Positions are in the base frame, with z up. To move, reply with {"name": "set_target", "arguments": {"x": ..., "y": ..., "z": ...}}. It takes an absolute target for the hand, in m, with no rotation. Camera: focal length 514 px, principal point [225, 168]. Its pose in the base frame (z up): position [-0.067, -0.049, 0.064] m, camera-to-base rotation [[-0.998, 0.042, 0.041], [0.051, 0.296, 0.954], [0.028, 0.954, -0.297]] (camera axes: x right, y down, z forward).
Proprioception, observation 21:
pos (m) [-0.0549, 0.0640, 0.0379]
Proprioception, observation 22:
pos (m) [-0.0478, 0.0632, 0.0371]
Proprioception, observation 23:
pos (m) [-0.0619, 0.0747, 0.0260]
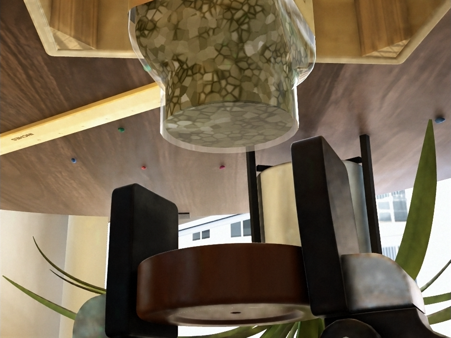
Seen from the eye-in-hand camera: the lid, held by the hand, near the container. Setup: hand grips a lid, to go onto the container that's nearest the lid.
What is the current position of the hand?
[-0.0619, 0.0747, 0.0260]
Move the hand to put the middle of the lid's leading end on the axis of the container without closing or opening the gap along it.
{"name": "set_target", "arguments": {"x": -0.0616, "y": 0.0787, "z": 0.0260}}
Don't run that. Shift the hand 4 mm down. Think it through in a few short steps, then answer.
Now at [-0.0619, 0.0747, 0.0260]
Move by [0.0000, 0.0000, -0.0040]
x: -0.0619 + 0.0000 = -0.0619
y: 0.0747 + 0.0000 = 0.0747
z: 0.0260 - 0.0040 = 0.0220
So: {"name": "set_target", "arguments": {"x": -0.0619, "y": 0.0747, "z": 0.0220}}
